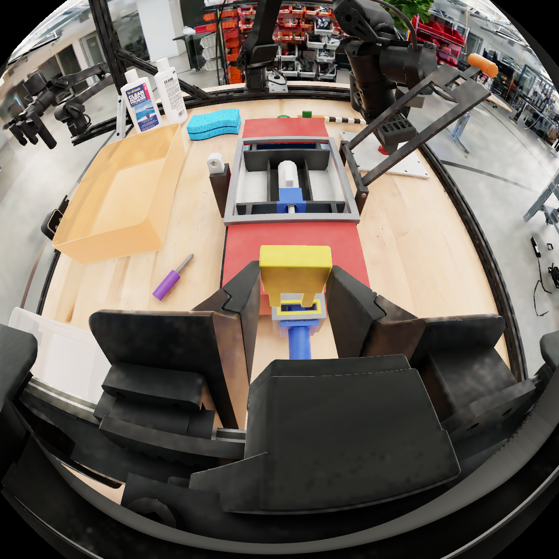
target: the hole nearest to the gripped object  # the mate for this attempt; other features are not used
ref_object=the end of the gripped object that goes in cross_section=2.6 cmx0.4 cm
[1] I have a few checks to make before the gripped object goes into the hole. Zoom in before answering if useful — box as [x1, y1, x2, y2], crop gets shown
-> [240, 230, 360, 350]
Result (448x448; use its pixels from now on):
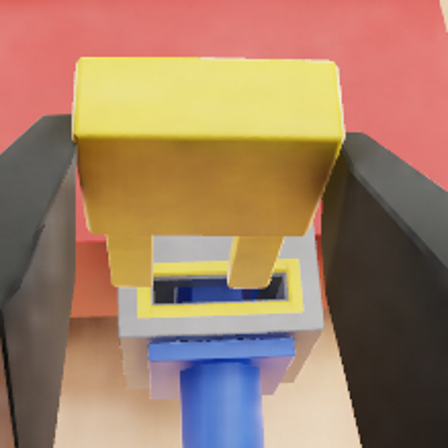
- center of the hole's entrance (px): (219, 288)
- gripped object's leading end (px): (189, 283)
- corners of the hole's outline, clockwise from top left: (150, 275), (287, 270), (289, 300), (151, 305)
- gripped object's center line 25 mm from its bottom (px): (195, 225)
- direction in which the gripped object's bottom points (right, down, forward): [0.01, 0.44, 0.90]
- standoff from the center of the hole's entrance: 30.1 mm
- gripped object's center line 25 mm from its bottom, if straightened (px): (194, 224)
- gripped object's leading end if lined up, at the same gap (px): (229, 229)
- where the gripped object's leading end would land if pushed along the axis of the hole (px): (185, 335)
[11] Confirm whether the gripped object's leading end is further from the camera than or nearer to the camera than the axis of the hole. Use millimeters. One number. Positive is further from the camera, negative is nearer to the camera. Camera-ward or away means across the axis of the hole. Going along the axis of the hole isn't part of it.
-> -11.1
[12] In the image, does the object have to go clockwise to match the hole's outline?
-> No.
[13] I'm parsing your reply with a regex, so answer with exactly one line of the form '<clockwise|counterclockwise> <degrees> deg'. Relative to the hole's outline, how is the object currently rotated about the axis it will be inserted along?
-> clockwise 2.3 deg
